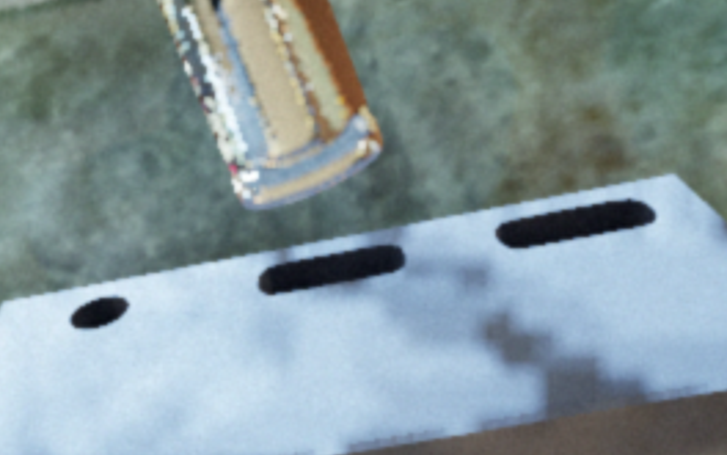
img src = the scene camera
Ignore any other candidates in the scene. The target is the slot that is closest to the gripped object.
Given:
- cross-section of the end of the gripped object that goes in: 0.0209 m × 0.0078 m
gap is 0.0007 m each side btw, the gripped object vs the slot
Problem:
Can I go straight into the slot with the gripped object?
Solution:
Not yet. Swing the gripped object's tail end 12° right and 6° towards the camera, pivoting on its leading end. Roll it 2° clockwise, as seen from its tail end. Then slide it straight in.
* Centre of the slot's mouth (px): (330, 268)
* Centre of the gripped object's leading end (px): (318, 189)
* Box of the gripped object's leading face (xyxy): [257, 160, 381, 219]
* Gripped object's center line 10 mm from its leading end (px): (290, 118)
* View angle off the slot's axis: 62°
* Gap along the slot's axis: 12.5 mm
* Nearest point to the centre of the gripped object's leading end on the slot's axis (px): (317, 188)
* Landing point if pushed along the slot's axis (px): (332, 269)
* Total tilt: 14°
